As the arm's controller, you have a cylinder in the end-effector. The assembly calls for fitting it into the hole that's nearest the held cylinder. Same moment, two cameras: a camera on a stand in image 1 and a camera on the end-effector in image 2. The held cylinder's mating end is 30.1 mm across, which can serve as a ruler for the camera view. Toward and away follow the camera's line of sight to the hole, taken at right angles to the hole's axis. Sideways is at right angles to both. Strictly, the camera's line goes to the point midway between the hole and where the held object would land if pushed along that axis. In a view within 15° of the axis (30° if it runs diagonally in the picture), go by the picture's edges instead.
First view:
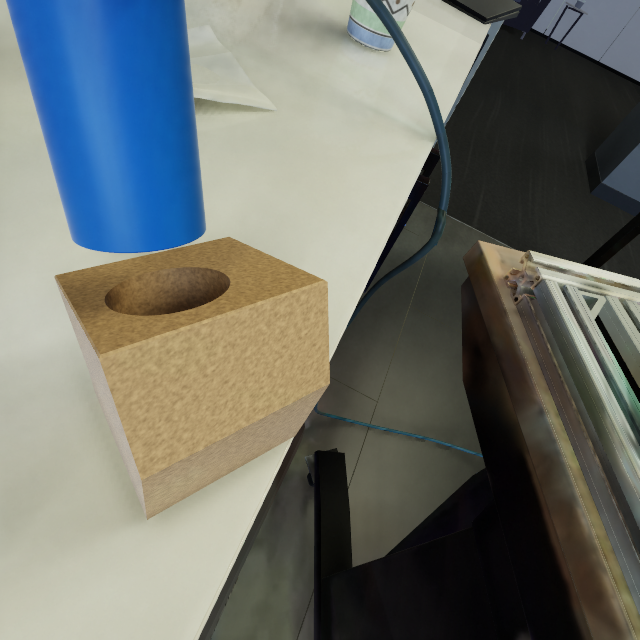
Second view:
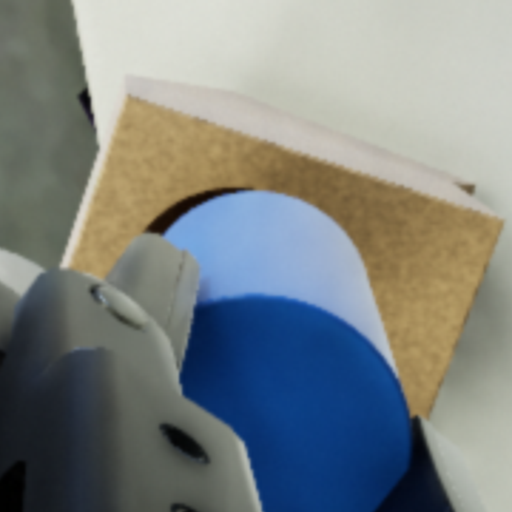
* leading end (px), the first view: (142, 231)
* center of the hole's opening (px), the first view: (169, 288)
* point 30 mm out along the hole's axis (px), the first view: (142, 167)
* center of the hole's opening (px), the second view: (231, 294)
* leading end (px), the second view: (254, 301)
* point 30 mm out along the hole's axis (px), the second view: (250, 350)
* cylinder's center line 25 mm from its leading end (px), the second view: (255, 353)
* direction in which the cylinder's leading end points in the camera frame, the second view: [0.10, -0.19, 0.98]
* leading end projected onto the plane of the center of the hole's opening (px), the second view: (244, 275)
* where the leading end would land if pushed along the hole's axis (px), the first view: (156, 290)
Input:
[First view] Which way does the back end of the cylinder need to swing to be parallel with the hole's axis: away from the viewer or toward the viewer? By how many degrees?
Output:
4° away
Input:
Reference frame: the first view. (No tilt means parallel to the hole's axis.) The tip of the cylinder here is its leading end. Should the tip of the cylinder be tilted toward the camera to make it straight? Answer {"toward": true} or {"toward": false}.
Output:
{"toward": true}
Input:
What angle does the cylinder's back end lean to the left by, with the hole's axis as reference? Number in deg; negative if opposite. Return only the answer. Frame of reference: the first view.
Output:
-3
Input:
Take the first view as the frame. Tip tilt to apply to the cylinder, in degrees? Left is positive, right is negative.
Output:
-3°
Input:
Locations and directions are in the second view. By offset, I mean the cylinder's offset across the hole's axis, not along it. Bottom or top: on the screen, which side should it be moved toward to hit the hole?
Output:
bottom
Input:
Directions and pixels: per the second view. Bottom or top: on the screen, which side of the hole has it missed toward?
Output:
top
